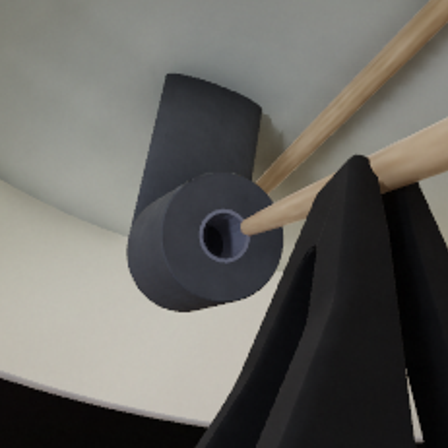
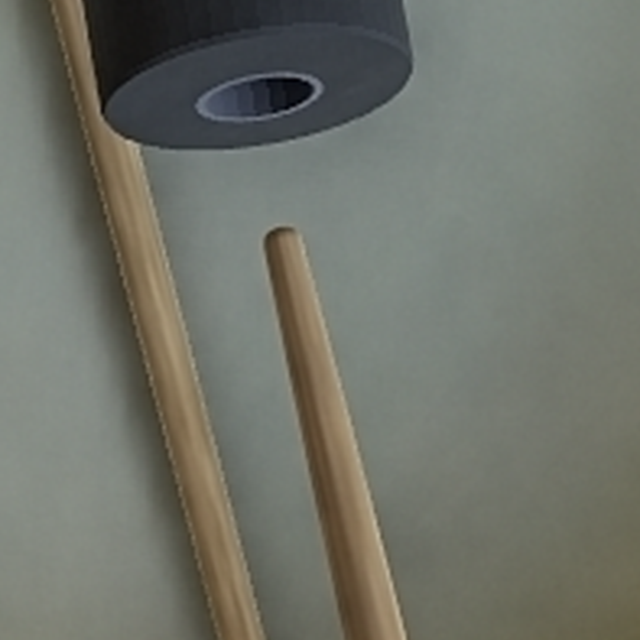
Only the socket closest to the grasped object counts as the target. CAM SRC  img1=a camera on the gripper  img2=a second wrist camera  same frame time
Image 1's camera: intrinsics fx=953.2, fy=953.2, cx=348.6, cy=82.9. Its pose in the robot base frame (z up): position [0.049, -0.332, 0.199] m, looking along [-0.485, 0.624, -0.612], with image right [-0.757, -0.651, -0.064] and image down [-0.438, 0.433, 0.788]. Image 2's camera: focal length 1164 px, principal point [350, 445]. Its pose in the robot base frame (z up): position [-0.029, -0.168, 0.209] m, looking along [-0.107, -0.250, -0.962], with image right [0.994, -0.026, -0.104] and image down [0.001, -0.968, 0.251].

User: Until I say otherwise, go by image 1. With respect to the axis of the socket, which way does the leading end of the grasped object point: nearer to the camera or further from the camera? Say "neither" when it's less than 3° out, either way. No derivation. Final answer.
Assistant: Further
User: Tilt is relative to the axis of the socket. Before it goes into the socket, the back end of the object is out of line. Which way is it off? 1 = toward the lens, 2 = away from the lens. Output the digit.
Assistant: 1
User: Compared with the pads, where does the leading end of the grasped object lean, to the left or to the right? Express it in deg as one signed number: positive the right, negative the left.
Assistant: 0
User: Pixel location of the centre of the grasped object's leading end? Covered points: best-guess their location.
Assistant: [246, 227]
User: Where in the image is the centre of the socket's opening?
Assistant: [224, 235]
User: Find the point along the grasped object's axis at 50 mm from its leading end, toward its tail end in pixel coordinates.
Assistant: [336, 190]
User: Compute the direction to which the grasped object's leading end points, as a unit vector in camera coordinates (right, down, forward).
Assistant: [-0.40, 0.26, 0.88]
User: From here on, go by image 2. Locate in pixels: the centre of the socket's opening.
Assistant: [260, 98]
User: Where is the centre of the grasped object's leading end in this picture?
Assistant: [279, 228]
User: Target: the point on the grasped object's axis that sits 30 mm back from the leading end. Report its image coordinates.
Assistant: [352, 540]
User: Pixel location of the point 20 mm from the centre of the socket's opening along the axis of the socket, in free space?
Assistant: [296, 305]
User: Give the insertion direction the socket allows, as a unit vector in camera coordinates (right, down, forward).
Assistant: [-0.18, -0.98, 0.04]
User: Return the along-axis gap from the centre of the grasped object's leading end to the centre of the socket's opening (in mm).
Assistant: 12.5 mm
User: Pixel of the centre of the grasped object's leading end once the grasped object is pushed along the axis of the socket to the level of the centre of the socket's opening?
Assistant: [256, 99]
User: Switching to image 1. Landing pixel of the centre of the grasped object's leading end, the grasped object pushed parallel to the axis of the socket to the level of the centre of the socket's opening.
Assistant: [226, 236]
